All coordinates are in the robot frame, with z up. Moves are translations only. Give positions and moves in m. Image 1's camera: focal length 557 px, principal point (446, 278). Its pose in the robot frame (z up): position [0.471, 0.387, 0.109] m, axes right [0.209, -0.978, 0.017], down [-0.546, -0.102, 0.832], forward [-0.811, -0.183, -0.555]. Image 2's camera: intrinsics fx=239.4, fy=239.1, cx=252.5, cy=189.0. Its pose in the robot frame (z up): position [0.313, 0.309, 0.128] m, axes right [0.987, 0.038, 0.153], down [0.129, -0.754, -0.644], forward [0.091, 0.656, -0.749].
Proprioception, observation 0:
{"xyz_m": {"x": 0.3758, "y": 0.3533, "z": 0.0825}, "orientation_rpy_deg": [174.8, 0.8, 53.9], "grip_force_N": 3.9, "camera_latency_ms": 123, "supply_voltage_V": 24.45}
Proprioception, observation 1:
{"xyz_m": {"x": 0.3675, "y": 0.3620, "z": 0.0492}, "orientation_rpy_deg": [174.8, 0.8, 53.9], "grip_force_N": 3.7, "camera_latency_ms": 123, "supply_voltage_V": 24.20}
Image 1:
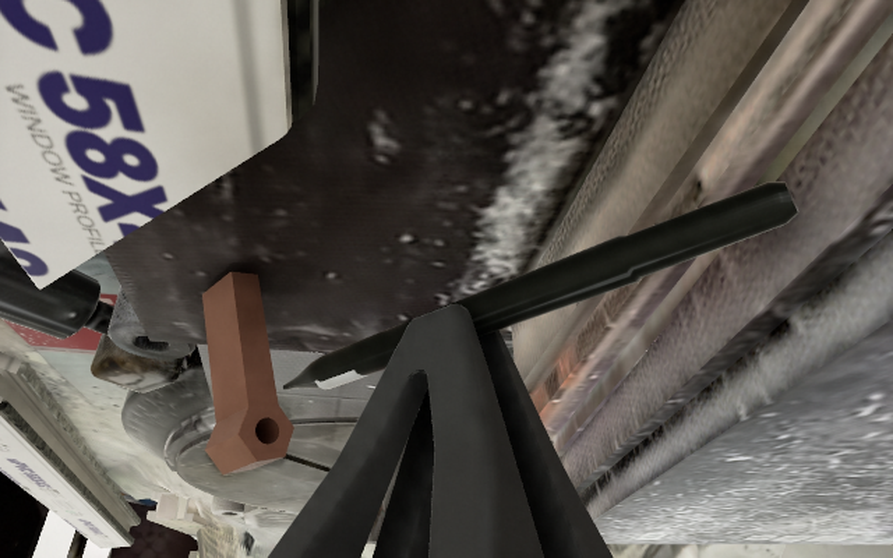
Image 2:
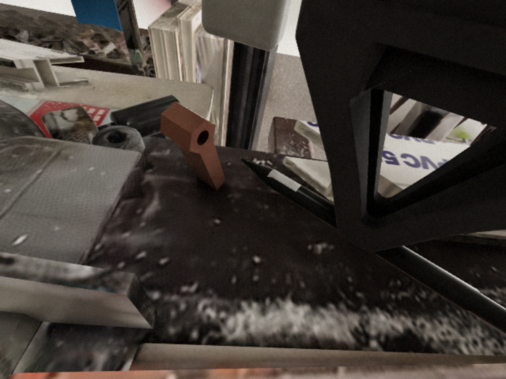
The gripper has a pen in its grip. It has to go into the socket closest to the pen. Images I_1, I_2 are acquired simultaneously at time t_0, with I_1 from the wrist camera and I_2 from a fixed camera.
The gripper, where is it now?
{"x": 0.3675, "y": 0.3620, "z": 0.0492}
